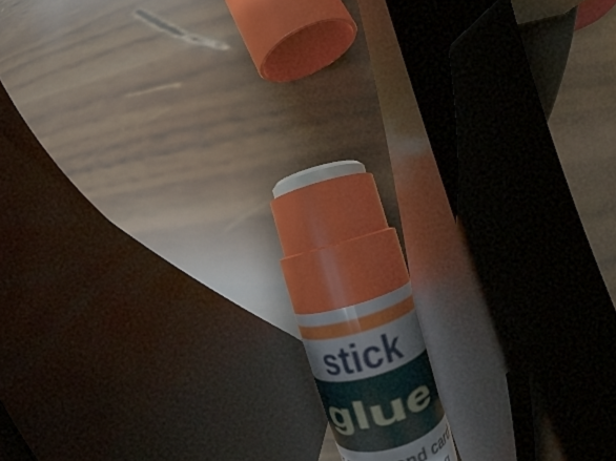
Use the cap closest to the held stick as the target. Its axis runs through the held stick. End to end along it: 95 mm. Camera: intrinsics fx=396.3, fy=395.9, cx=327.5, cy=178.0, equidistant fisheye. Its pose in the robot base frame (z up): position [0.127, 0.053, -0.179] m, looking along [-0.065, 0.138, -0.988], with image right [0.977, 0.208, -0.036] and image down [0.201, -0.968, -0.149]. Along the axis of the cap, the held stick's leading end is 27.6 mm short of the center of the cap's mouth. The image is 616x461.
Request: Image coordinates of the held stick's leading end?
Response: x=317, y=174
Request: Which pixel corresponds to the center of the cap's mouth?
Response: x=309, y=52
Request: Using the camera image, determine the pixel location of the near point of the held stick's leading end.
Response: x=309, y=167
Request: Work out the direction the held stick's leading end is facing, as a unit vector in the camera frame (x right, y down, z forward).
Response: [-0.27, -0.95, 0.16]
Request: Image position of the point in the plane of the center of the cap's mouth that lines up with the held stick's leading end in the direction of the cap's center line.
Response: x=267, y=72
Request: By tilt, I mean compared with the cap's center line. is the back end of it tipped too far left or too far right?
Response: left
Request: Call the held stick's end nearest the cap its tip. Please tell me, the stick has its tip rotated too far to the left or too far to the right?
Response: Too far to the right.
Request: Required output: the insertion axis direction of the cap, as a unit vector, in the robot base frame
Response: [-0.62, 0.79, 0.00]
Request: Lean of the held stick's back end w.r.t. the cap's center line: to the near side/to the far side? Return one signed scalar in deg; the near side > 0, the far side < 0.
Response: 1
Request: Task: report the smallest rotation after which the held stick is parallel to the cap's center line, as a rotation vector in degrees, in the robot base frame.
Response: [0, 0, 10]
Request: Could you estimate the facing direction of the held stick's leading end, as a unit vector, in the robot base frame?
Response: [-0.47, 0.88, -0.01]
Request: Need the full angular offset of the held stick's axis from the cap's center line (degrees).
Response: 10
